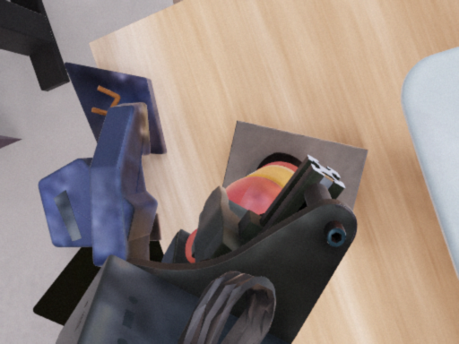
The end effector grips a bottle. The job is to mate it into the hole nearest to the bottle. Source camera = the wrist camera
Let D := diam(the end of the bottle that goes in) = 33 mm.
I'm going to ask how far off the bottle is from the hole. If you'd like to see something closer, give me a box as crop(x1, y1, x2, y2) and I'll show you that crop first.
crop(210, 90, 370, 250)
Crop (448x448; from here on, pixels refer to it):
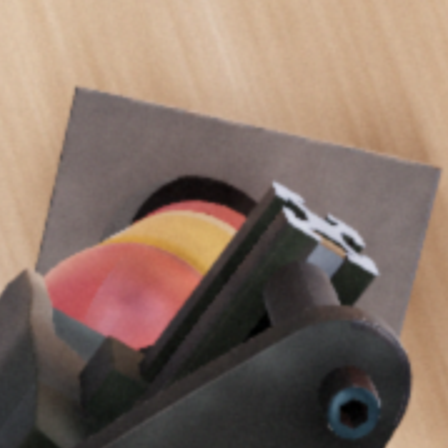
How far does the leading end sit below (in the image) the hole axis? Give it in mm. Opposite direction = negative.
2
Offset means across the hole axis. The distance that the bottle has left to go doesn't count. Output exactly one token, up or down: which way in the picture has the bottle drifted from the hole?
down
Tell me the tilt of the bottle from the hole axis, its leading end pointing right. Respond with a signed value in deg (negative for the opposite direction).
5
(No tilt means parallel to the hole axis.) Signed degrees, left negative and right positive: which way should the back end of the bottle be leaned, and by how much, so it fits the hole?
+5°
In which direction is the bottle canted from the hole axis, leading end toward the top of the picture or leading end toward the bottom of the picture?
Up
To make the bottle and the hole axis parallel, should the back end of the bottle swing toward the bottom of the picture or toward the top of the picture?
Up
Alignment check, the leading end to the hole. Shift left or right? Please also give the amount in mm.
2 mm left
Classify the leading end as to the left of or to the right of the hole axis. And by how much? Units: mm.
2 mm right
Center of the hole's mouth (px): (189, 272)
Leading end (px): (199, 286)
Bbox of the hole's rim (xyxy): [95, 176, 287, 367]
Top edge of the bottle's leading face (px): (197, 200)
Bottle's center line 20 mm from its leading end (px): (174, 308)
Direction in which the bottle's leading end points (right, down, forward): [0.31, -0.15, 0.94]
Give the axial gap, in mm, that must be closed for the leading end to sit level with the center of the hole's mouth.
Unclear when looking along the axis: about 0 to 28 mm. A look from the side would help.
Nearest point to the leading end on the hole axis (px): (187, 273)
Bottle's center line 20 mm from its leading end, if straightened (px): (184, 298)
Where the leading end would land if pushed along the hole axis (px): (201, 285)
